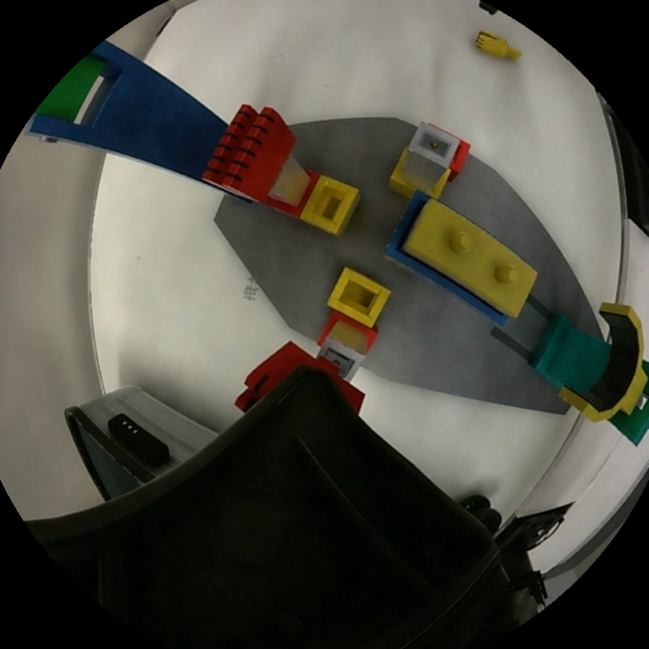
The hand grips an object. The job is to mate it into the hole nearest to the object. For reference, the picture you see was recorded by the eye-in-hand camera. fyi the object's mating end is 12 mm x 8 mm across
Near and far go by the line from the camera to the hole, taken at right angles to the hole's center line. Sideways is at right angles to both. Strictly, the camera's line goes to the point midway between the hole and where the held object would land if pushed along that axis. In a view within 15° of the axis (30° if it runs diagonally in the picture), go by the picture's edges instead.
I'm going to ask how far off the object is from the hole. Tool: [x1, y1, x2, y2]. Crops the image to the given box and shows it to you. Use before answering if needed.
[280, 320, 380, 420]
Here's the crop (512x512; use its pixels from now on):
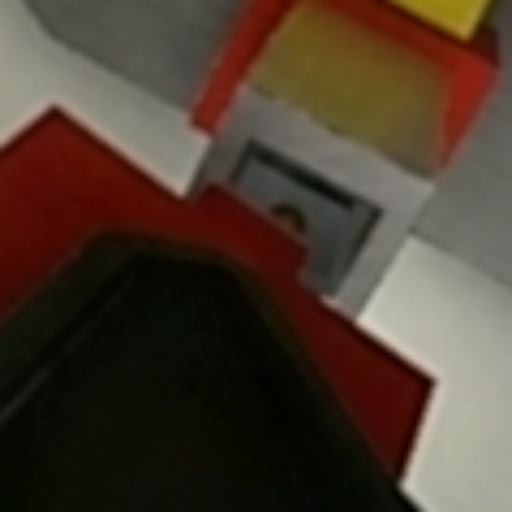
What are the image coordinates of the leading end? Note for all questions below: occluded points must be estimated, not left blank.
x=255, y=224
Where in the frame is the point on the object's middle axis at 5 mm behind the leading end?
x=240, y=246
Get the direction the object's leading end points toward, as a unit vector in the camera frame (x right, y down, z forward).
[0.31, -0.28, 0.91]
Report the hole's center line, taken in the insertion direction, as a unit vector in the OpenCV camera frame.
[0.20, -0.22, 0.96]
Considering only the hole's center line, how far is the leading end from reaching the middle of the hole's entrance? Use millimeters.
1.3 mm
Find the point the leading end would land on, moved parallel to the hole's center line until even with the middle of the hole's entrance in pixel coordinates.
x=257, y=220
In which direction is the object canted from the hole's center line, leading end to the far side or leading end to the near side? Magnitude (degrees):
near side, 7°
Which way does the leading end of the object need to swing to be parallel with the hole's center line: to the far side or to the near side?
far side
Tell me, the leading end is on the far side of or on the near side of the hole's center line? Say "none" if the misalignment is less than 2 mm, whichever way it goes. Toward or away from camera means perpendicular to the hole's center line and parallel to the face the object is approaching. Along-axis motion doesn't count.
none
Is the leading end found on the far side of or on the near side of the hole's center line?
far side
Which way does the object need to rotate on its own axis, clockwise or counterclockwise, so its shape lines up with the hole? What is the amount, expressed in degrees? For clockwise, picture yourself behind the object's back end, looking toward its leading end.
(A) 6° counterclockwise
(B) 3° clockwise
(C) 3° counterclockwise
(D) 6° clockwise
A
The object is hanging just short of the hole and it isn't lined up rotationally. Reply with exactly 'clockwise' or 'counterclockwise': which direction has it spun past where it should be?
clockwise
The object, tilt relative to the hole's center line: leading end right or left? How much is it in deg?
right, 5°
